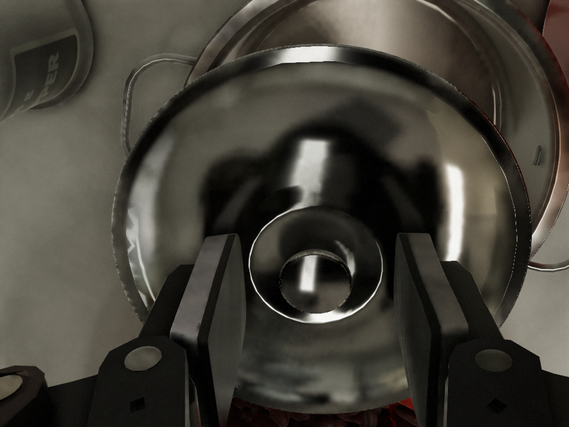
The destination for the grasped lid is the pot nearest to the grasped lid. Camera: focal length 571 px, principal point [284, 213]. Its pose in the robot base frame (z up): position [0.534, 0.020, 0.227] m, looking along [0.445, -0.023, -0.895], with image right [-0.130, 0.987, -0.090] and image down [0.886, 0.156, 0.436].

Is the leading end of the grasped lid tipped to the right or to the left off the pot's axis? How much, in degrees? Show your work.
Leading end at [316, 256]
10 mm back along its center line: [315, 279]
If it were straight, that would be at [314, 280]
The difference has a component of 1.2 px to the right
At about 4.76 px/mm, that's 1.2 / 4.76 = 0.3 mm
Its rear end leans asin(0.3 / 10) = 2° that way, so its leading end points to the left
So: 2 degrees left
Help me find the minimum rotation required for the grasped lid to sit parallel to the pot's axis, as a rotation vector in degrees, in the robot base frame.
[1, 1, 0]
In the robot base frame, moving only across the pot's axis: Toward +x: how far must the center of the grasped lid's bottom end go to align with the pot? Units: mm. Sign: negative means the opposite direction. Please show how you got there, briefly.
Move to the right ≈ 11.8 mm, along [-0.18, 0.98, 0.00]
Move away from the viewer ≈ -11.2 mm, along [0.98, 0.18, 0.00]
x: 11.8 × -0.18 + -11.2 × 0.98 = -13.1 mm
So: -13.1
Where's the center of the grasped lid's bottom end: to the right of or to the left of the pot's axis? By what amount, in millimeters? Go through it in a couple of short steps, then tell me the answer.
Leading end at [316, 256], pot at [366, 173]
Gap along the axis ≈ 21.8 mm
Pushed straight on, it lands at [319, 213]
Its miss has a component of 46.5 px to the left
Scale that way ≈ 3.95 px/mm
Offset = 46.5 / 3.95 = 11.8 mm
So: 11.8 mm left
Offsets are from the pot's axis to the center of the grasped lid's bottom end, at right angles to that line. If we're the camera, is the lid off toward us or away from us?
away from us
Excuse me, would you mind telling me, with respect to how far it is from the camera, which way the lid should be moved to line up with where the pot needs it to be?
Nearer the camera
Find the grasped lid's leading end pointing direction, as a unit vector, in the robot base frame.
[0.01, -0.02, -1.00]
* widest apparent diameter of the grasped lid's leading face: 419 px
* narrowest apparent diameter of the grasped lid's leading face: 367 px
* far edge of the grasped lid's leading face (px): [320, 412]
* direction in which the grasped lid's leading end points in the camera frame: [0.07, -0.43, 0.90]
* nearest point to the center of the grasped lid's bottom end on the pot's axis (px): [370, 211]
